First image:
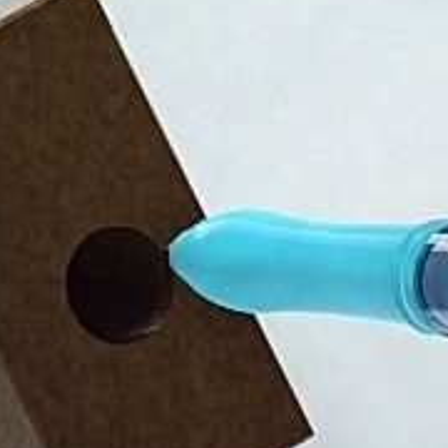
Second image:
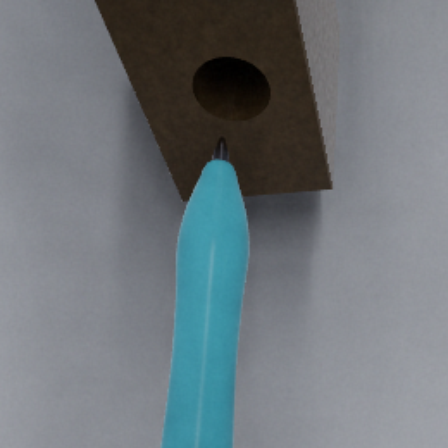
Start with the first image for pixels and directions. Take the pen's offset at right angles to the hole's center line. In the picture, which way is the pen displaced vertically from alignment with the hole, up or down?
Up
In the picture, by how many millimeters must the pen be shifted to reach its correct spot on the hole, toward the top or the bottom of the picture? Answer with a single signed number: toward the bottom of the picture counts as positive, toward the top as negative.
+2.1 mm
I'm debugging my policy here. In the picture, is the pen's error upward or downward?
Upward
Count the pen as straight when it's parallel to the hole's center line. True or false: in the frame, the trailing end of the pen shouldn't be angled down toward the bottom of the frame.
True
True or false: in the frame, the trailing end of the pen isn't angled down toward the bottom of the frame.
False
